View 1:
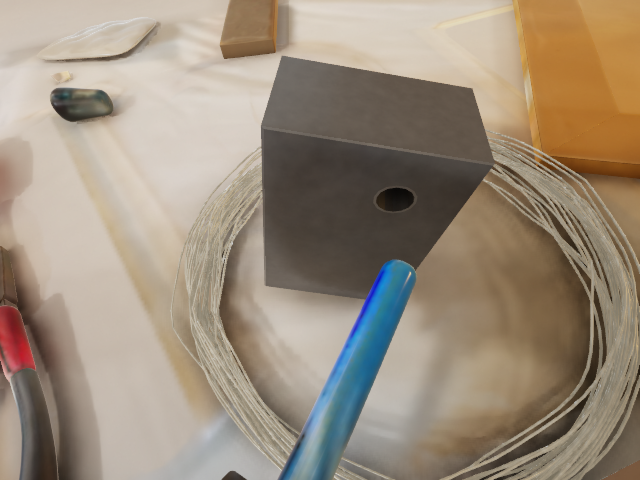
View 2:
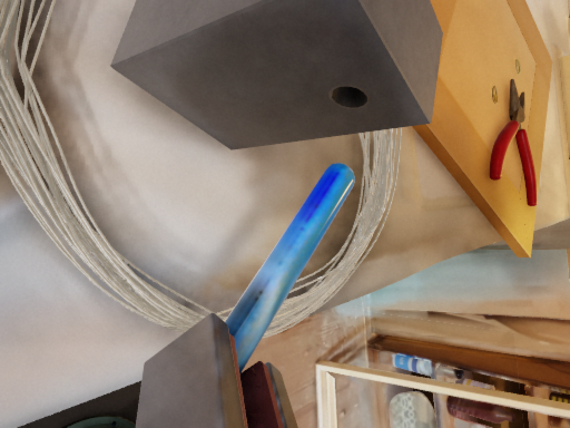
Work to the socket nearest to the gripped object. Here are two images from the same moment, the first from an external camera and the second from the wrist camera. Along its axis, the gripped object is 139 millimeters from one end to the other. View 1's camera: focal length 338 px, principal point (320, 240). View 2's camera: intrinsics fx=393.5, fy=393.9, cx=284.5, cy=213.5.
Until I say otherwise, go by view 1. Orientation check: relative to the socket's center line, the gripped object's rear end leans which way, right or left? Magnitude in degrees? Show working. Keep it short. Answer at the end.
Leading end at (402, 266)
30 mm back along its center line: (351, 376)
If it were straight, that would be at (410, 393)
The difference has a component of 58.7 px left
At about 4.86 px/mm, that's 58.7 / 4.86 = 12.1 mm
Its rear end leans asin(12.1 / 30) = 24° that way, so its leading end points right
Answer: left, 24 deg
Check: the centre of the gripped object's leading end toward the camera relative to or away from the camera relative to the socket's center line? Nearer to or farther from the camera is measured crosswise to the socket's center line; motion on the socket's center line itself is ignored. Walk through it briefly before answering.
View 1: leading end at (402, 266), socket at (394, 200)
View 2: leading end at (344, 170), socket at (349, 97)
Let g be the gap along the axis, d the offset away from view 1's camera, and s the offset to the right in view 1
s ≈ 1.1 mm
In view 1 it looks 16.8 mm out along the axis: 0.75 g + 0.66 d = 16.8
In view 2 it looks 2.6 mm across the axis (right is positive): -0.6 d + 0.8 s = 2.6
Solving: g = 24.9 mm, d = -2.9 mm
Answer: toward
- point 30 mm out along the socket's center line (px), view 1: (399, 289)
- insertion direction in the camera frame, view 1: [0.09, -0.82, 0.57]
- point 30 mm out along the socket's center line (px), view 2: (331, 187)
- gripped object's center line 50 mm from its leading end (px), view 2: (248, 319)
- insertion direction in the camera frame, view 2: [0.21, -0.94, 0.27]
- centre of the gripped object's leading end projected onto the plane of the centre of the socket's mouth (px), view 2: (358, 95)
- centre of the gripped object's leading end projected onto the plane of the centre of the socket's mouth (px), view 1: (398, 193)
